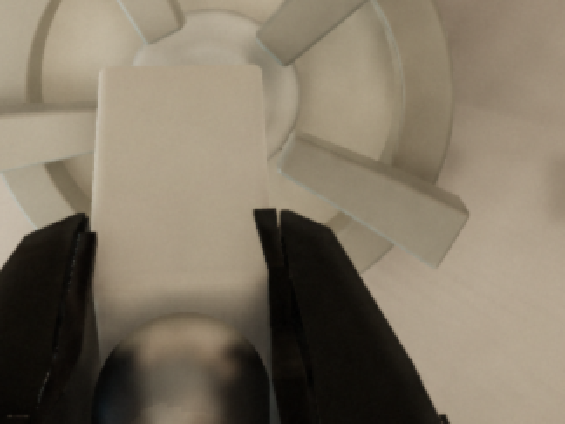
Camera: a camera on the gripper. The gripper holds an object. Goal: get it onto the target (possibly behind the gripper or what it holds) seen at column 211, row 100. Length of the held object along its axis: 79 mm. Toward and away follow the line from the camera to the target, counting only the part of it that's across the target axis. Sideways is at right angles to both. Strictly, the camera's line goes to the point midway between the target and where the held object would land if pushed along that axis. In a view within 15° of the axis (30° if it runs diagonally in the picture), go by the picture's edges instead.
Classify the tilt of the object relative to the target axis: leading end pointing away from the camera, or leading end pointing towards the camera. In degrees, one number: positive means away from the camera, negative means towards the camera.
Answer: -10

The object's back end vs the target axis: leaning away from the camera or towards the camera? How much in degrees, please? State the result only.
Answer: 10° away

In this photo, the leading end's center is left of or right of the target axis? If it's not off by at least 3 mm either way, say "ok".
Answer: Left

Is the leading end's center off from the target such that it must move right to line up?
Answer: Yes
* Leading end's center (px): x=181, y=132
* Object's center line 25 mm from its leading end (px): x=182, y=203
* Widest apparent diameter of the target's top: 127 px
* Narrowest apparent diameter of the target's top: 121 px
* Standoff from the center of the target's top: 26.3 mm
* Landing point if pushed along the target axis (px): x=196, y=98
